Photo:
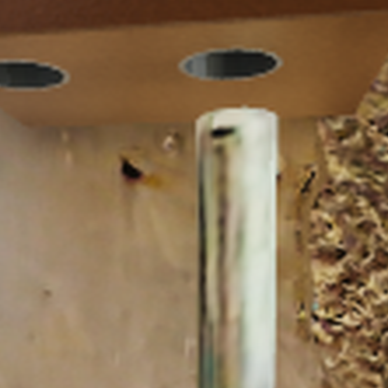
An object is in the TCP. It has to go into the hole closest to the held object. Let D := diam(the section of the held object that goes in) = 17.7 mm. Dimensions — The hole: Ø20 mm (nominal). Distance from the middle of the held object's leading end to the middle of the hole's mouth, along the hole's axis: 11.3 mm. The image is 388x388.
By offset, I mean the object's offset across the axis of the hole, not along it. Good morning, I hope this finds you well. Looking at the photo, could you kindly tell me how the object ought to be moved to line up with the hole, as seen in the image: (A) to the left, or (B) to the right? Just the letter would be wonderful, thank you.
A
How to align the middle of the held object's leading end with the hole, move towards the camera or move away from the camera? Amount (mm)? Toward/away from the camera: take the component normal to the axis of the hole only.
Can't tell exactly from this view: somewhere between 9.0 mm towards and 2.0 mm away. I'd look again from closer, or from another side.
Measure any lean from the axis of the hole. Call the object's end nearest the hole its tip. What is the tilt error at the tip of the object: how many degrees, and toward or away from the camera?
4° away from the camera
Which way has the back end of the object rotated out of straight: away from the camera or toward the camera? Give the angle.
Toward the camera, 4°
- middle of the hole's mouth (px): (230, 65)
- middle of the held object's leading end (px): (236, 120)
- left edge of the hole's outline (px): (183, 67)
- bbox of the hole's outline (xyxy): [184, 50, 276, 78]
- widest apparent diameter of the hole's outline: 93 px
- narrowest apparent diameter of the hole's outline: 28 px
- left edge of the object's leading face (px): (196, 122)
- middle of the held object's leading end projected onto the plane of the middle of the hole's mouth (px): (237, 66)
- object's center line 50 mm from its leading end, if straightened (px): (232, 346)
